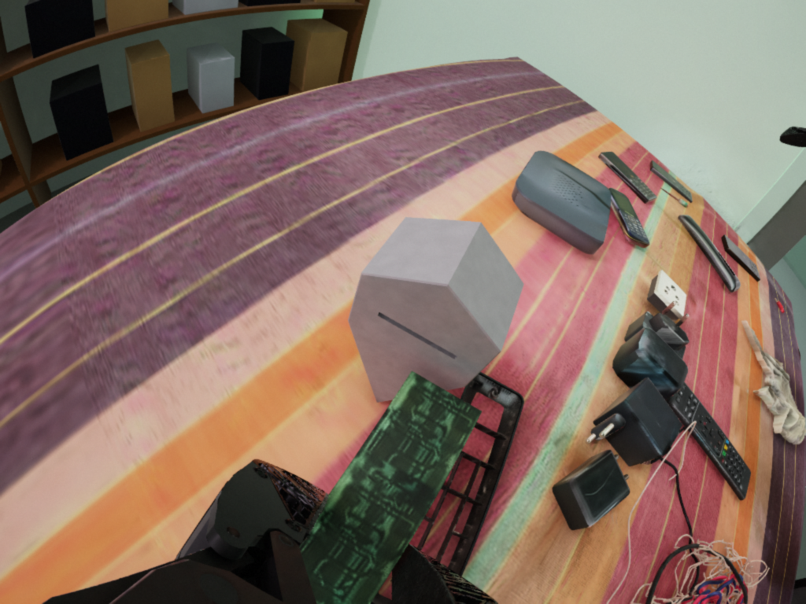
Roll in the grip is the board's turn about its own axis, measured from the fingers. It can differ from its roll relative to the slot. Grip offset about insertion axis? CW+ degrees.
-9°
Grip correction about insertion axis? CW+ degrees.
+9°
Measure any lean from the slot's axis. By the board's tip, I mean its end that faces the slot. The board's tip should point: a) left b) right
a
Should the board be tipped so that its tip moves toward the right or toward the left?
Its tip should move toward the left.
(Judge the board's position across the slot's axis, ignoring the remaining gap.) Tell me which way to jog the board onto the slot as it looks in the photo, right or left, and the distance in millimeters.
Left, 25 millimeters
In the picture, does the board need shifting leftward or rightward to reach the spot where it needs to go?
It needs shifting leftward.
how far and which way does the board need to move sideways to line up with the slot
25 mm left
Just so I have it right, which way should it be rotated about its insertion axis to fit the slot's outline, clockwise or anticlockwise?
Clockwise
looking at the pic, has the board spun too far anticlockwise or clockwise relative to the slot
anticlockwise
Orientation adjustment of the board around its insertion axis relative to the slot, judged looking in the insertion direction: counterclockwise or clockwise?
clockwise
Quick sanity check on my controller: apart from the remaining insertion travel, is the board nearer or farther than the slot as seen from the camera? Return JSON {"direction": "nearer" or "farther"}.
{"direction": "farther"}
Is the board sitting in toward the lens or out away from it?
out
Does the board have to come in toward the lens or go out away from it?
in
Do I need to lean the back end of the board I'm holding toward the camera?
Yes.
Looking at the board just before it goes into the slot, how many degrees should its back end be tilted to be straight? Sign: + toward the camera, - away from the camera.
+3°
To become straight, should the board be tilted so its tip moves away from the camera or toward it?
It should be tilted so its tip moves away from the camera.
